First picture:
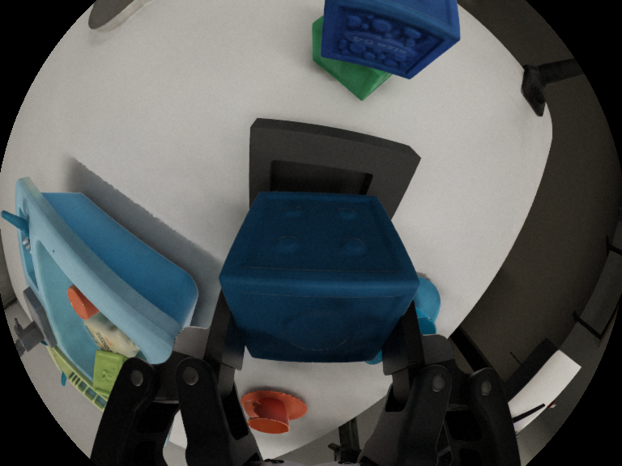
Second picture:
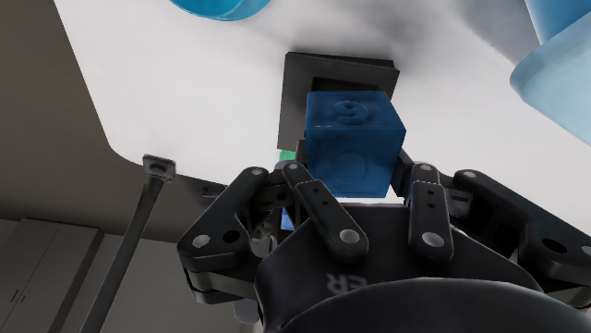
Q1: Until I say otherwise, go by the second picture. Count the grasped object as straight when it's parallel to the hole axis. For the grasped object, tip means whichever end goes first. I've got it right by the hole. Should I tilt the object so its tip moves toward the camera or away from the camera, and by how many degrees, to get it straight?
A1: Tip away from the camera, 10°

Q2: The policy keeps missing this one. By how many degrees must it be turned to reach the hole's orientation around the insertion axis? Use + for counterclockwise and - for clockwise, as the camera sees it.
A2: -8°
